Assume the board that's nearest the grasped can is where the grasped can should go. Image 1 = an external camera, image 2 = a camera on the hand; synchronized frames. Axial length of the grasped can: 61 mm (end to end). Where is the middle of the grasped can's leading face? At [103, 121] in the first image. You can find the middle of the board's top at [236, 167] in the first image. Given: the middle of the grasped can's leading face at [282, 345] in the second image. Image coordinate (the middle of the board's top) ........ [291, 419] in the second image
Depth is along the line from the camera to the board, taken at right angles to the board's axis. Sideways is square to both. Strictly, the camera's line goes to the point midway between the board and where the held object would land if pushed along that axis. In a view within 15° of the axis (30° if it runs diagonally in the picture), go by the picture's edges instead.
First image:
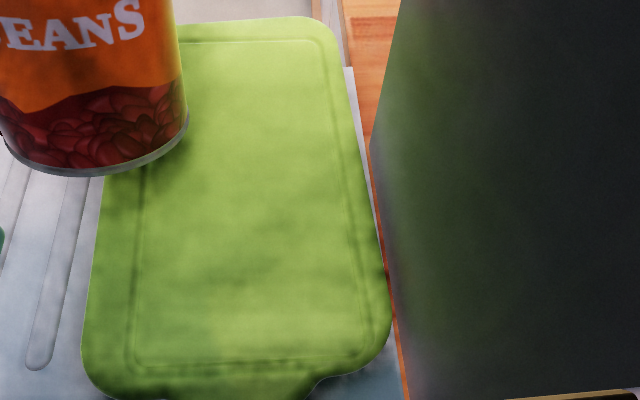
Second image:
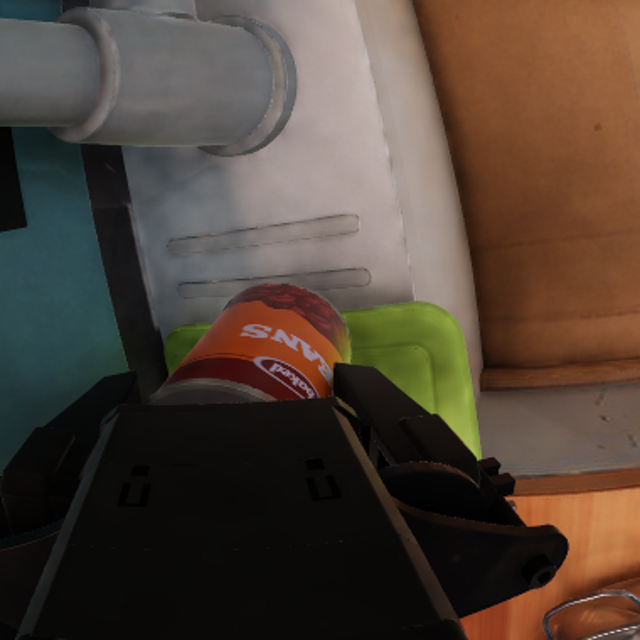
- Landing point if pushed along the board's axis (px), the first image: [118, 145]
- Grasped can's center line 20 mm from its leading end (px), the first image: [81, 50]
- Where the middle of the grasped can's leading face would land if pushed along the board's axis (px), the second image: [298, 334]
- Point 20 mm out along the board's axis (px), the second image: [263, 447]
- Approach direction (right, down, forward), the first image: [-0.03, 0.47, 0.88]
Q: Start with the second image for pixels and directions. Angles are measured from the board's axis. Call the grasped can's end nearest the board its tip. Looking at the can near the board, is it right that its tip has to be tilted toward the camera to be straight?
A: Yes
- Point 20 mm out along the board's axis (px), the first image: [224, 122]
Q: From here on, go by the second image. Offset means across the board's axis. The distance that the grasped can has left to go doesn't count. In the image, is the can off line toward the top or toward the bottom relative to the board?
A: Toward the top
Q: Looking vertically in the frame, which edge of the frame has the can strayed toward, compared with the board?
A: The top edge
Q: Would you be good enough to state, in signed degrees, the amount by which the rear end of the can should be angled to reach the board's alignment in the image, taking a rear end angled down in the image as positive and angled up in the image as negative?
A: -14°
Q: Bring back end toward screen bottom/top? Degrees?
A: Toward screen top, 14°
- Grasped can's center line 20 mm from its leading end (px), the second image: [268, 376]
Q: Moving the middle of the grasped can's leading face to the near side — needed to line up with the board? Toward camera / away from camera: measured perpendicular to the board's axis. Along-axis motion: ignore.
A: No
